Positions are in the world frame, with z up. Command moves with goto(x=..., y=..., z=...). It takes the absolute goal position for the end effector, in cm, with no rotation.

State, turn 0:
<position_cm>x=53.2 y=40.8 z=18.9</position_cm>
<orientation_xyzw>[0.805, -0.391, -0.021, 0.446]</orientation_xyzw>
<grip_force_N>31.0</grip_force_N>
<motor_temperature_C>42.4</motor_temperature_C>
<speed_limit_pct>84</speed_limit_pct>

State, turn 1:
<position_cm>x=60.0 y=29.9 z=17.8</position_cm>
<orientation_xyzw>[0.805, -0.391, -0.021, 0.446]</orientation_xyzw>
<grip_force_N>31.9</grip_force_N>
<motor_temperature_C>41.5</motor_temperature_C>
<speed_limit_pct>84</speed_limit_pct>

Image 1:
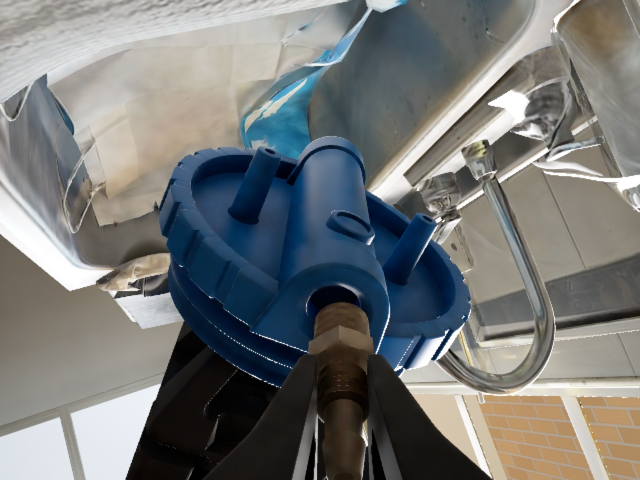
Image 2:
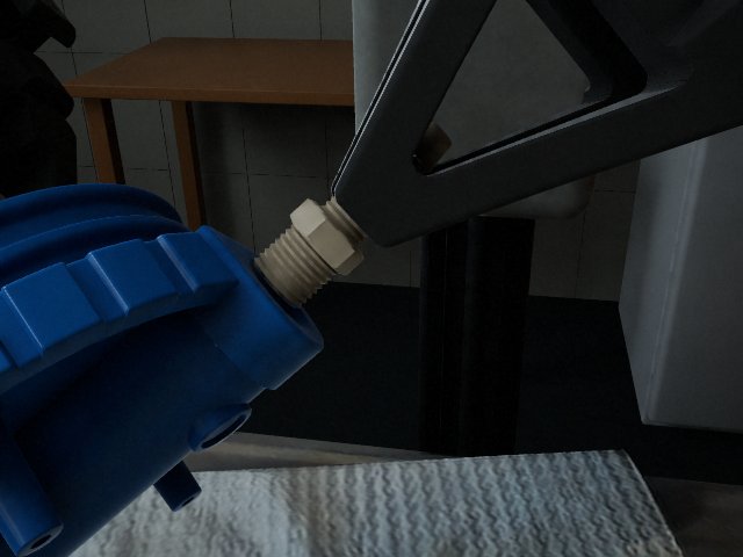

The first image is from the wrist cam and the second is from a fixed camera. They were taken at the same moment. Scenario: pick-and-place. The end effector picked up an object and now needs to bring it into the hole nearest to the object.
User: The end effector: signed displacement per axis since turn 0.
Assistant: x=6.8 y=-10.9 z=-1.1
